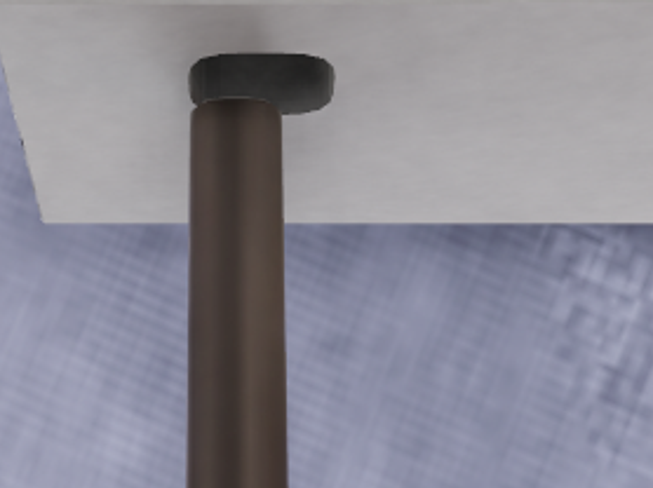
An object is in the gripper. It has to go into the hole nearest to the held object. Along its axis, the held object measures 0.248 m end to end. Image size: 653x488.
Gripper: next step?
Swing the object's rear end 4 deg further from the camera, pivoting on its leading end. Move the object 2 mm to the right and 2 mm nearer to the camera. Then guide it straight in.
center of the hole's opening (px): [261, 85]
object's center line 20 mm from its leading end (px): [236, 398]
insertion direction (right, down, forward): [0.00, -0.87, 0.50]
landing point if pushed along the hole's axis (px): [235, 96]
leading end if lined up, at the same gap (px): [261, 103]
